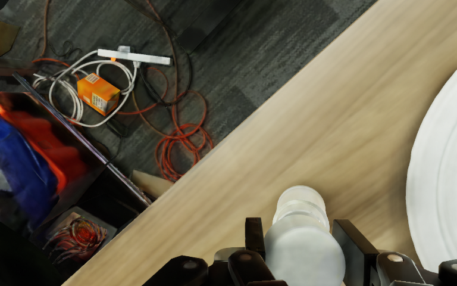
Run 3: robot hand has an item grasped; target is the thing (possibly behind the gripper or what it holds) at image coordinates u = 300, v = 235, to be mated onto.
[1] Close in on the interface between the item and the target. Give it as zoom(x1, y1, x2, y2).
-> zoom(230, 110, 400, 280)
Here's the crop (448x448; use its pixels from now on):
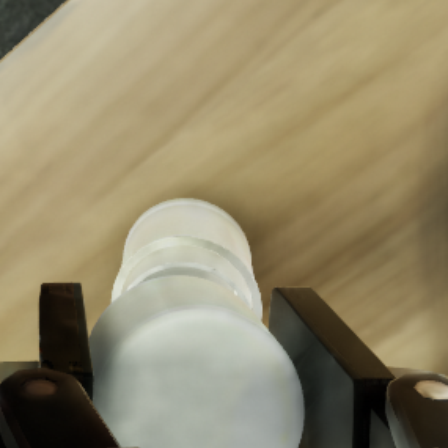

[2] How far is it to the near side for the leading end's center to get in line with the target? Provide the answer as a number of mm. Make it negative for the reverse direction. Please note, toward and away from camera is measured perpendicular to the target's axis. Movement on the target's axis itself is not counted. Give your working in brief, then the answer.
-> Leading end at (177, 368), target at (185, 329)
Gap along the axis ≈ 37.4 mm
Pushed straight on, it lands at (178, 291)
Its miss has a component of 38.2 px to the near side
Scale that way ≈ 4.5 px/mm
Offset = 38.2 / 4.5 = 8.5 mm
So: -8.5

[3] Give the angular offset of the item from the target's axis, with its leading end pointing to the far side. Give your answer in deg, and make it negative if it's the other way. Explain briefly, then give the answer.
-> Leading end at (177, 368)
20 mm back along its center line: (201, 415)
If it were straight, that would be at (176, 426)
The difference has a component of 11.1 px to the near side
At about 6.17 px/mm, that's 11.1 / 6.17 = 1.8 mm
Its rear end leans asin(1.8 / 20) = 5° that way, so its leading end points to the far side
So: 5
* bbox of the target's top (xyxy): [115, 262, 256, 395]
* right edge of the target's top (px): (257, 333)
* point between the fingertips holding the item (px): (172, 334)
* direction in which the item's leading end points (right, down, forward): [0.01, -0.05, 1.00]
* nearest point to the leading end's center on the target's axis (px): (185, 415)
